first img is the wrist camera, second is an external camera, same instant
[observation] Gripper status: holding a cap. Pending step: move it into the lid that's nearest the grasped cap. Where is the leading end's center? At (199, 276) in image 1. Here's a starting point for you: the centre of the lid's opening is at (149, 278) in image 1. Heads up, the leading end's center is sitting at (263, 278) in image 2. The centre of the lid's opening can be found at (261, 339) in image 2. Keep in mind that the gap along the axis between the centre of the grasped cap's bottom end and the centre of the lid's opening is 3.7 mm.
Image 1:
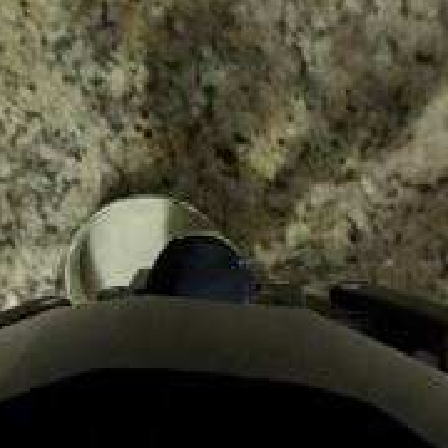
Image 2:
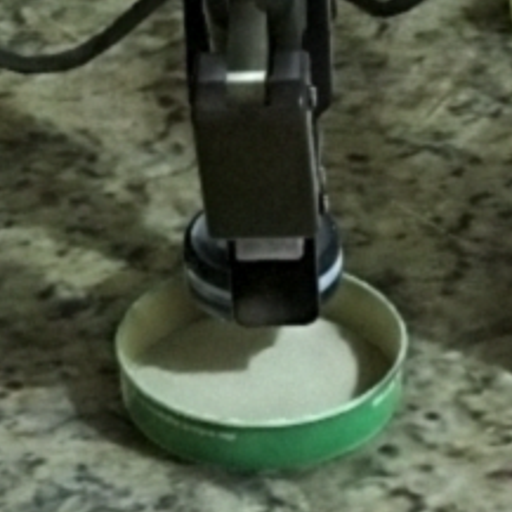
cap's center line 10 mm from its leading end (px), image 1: (199, 283)
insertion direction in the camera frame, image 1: [-0.02, -0.16, 0.99]
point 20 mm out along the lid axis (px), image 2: (259, 273)
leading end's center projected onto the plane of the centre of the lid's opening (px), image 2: (264, 290)
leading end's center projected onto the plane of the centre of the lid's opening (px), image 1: (199, 274)

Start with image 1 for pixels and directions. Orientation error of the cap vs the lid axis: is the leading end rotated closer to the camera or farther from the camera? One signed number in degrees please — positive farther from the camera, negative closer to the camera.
+1

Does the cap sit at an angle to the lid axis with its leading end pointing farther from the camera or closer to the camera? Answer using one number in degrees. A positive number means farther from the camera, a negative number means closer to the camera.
+1

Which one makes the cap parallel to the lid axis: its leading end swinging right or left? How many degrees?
left, 4 degrees

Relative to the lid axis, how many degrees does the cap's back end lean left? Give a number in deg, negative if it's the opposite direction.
+4

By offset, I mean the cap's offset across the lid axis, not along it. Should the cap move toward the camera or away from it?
away

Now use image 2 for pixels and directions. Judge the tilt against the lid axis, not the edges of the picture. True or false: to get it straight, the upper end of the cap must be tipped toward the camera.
False

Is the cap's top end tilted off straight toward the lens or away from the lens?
Toward the lens, 4 degrees.
